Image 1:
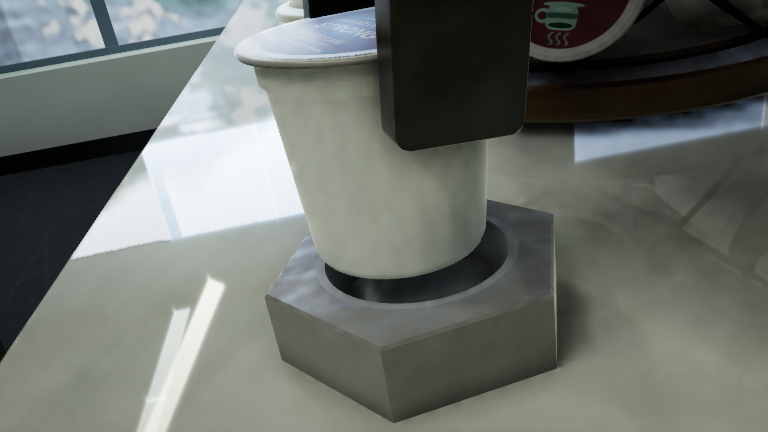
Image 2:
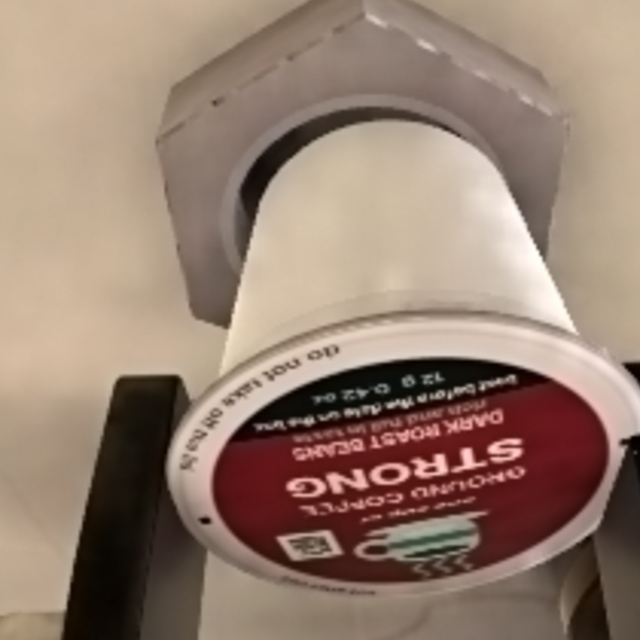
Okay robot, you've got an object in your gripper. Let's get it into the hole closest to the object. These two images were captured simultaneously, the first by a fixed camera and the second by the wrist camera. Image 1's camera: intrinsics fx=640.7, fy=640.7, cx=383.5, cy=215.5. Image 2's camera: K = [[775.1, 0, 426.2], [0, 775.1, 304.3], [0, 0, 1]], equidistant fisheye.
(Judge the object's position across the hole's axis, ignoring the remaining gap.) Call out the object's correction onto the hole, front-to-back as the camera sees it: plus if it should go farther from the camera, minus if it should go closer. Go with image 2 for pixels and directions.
+2.0 mm

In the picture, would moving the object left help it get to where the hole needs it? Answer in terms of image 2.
Yes

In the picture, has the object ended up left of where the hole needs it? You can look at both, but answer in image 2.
No

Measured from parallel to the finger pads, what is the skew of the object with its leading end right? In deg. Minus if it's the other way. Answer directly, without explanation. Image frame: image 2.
-3

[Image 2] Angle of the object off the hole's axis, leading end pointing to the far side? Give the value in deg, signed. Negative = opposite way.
-1
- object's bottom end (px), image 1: [400, 236]
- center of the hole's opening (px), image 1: [415, 251]
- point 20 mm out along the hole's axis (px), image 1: [402, 165]
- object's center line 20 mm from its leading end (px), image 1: [388, 149]
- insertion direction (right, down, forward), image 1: [0.15, 0.89, 0.43]
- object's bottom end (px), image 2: [383, 226]
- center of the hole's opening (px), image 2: [366, 226]
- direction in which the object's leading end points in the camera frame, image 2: [-0.11, -0.68, 0.72]
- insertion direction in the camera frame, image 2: [-0.13, -0.67, 0.73]
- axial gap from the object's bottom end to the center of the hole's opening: 3.3 mm
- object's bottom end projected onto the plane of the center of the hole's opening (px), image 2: [381, 212]
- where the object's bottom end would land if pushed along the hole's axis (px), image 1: [402, 250]
